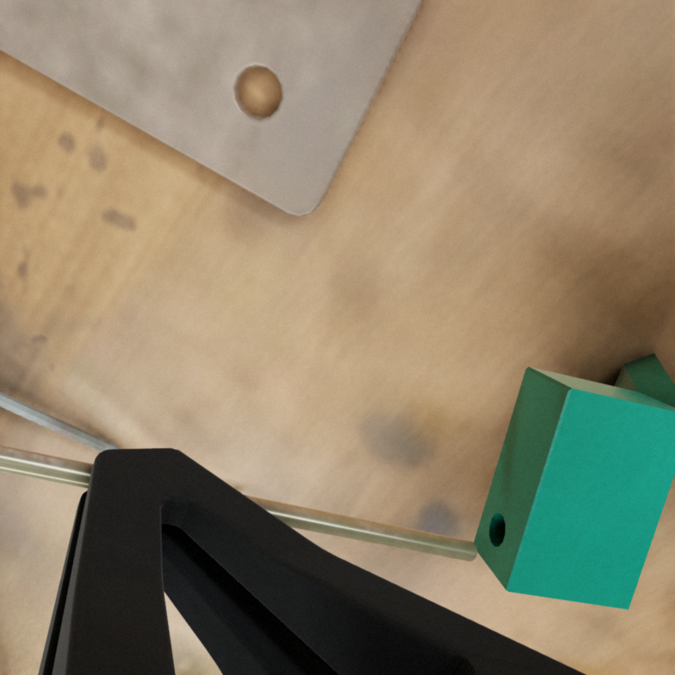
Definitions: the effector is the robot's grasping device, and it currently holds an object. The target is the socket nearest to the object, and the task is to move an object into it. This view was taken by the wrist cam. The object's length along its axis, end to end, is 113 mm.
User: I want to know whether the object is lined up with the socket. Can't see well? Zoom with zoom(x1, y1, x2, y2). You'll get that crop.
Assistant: zoom(320, 415, 580, 675)
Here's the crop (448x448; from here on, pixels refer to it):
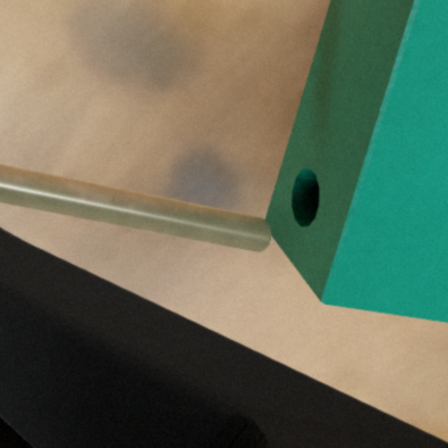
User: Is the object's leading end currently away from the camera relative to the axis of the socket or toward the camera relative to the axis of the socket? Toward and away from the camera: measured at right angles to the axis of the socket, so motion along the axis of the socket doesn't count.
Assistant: Toward
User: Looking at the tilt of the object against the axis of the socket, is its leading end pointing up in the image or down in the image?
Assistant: Down
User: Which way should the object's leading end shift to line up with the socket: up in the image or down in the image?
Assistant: Up
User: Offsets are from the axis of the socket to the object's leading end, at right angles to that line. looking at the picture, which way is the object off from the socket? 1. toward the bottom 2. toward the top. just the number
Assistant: 1
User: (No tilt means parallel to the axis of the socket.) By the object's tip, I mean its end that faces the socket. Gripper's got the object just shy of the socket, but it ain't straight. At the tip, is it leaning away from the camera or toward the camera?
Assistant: Away
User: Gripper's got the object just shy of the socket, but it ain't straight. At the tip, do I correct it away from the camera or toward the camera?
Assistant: Toward
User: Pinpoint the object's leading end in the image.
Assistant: [263, 235]
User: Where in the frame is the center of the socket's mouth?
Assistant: [305, 197]
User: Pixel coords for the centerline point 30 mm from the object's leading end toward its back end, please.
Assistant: [41, 191]
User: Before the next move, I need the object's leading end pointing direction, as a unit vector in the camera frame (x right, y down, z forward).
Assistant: [0.89, 0.28, 0.35]
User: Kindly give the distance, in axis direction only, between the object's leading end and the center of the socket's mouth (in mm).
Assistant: 6 mm
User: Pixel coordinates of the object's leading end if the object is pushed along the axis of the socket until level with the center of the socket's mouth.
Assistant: [310, 243]
